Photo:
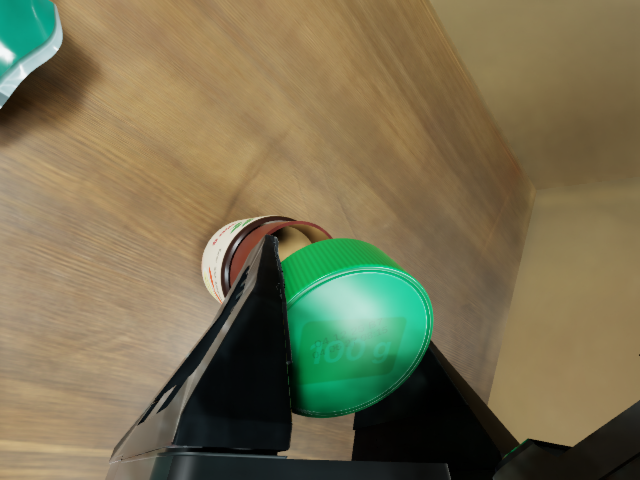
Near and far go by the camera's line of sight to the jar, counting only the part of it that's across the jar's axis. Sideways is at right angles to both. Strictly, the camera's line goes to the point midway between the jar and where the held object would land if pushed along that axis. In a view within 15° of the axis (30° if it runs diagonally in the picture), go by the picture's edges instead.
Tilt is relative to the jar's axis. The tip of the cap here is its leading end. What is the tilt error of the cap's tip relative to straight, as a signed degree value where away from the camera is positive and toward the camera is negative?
+9°
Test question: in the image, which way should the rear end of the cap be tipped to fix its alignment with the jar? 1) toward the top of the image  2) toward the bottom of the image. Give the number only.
1
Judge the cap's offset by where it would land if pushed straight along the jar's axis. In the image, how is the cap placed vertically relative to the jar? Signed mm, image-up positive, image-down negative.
-9.8 mm
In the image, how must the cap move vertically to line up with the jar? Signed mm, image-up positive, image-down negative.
+9.8 mm
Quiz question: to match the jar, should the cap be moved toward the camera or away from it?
Toward it
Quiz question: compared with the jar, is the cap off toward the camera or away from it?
Away from it
